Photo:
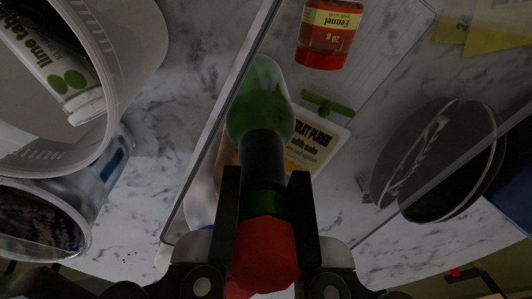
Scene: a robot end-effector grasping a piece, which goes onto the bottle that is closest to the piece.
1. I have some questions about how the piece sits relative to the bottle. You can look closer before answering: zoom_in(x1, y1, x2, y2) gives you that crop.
zoom_in(190, 169, 320, 299)
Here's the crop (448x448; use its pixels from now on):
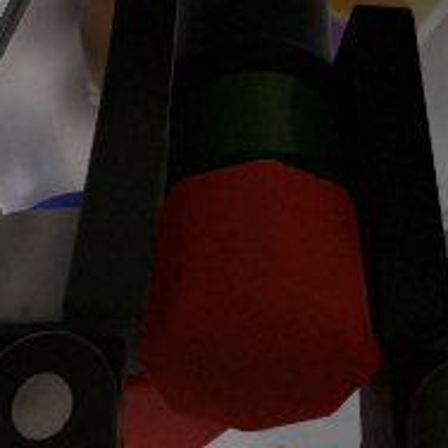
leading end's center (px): (255, 239)
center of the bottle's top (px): (258, 207)
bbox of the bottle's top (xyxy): [171, 149, 345, 257]
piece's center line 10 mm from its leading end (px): (257, 321)
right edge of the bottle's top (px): (346, 203)
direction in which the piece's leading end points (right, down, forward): [-0.03, -0.48, 0.87]
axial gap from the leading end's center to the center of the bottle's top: 4.4 mm
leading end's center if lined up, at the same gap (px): (260, 240)
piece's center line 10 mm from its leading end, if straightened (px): (257, 328)
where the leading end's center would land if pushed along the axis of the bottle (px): (253, 206)

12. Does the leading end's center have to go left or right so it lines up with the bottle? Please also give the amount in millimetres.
0.6 mm right

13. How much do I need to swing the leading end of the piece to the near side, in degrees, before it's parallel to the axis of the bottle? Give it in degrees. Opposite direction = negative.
+6.4

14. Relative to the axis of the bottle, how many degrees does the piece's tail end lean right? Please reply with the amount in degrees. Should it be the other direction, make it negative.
-0.1
